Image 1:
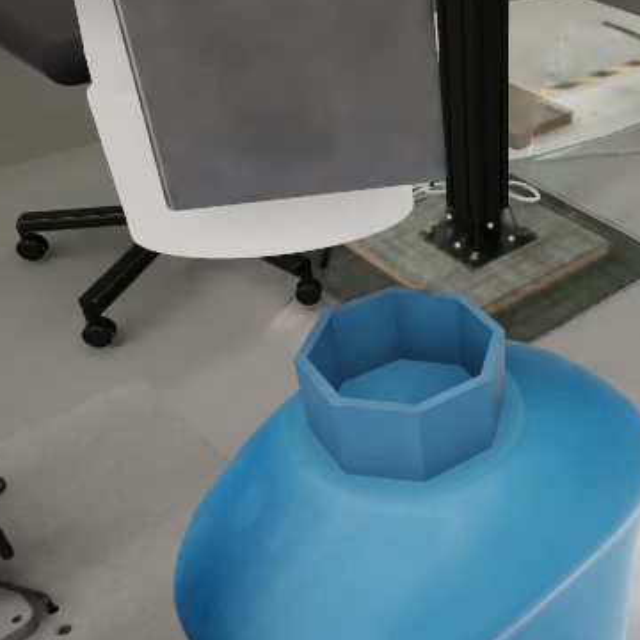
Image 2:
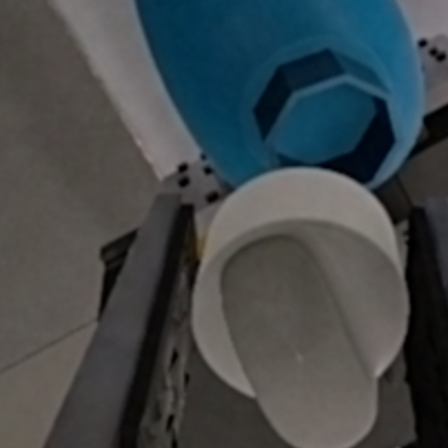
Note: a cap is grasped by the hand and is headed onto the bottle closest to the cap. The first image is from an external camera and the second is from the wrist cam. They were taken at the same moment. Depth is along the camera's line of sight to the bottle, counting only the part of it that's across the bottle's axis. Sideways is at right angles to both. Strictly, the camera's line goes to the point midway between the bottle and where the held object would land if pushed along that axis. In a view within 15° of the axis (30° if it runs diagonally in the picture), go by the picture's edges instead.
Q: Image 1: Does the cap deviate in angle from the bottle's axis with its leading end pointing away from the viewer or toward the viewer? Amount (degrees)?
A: toward, 13 degrees

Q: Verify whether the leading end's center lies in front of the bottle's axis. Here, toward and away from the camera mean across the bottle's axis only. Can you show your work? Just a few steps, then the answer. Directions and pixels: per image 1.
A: Image 1: leading end at [279, 213], bottle at [403, 343]
Image 2: leading end at [301, 253], bottle at [336, 141]
Let g be the gap along the axis, d the offset away from image 1's camera, and s the offset to the right in image 1
s ≈ -12.2 mm
In image 1 it looks 17.2 mm out along the axis: 0.78 g + 0.63 d + 0.05 s = 17.2
In image 2 it looks 12.9 mm out along the axis: 0.54 g - 0.47 d - 0.7 s = 12.9
Solving: g = 15.7 mm, d = 8.8 mm
=> no
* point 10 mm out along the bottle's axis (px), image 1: [397, 280]
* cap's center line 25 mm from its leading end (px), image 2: [300, 362]
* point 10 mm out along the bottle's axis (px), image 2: [351, 168]
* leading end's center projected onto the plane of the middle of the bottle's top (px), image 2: [281, 201]
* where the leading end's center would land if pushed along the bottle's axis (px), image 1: [300, 316]

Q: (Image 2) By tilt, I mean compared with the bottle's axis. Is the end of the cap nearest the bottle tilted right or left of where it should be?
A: right

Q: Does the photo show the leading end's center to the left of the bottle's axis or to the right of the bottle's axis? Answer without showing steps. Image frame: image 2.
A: left

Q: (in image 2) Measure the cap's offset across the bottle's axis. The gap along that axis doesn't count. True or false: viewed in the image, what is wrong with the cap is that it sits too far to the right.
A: False

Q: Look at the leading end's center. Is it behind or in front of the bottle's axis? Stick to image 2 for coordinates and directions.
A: behind

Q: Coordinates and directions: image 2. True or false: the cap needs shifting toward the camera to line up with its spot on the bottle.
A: True
